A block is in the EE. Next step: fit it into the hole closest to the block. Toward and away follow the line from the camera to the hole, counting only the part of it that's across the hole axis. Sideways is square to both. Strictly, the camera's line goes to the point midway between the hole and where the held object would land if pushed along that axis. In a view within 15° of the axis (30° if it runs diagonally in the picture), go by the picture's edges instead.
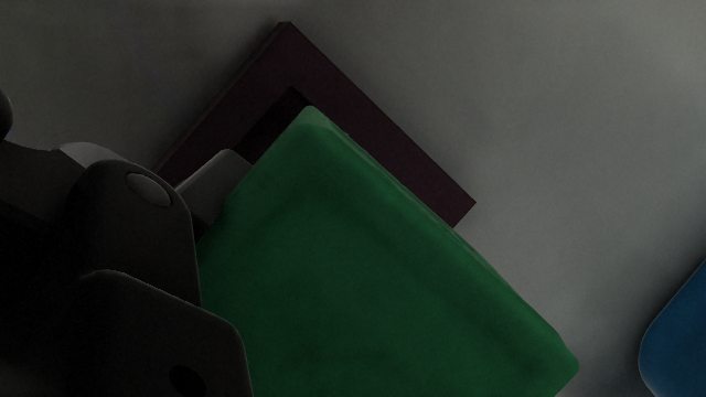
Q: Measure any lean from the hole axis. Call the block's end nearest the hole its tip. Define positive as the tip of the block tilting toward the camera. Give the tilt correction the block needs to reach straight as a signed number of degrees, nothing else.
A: 8
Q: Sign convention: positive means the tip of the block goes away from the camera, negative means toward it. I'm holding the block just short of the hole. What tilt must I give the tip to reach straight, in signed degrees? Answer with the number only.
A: -8
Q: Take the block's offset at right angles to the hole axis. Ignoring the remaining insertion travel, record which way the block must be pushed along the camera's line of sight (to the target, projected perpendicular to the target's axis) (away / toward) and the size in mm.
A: Away, 3.9 mm
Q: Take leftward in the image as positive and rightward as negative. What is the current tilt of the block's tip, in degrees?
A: -8°
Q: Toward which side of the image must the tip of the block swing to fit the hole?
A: Left
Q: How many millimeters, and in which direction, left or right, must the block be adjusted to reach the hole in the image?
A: 1.6 mm, right
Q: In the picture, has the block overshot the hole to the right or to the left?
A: It has overshot to the left.
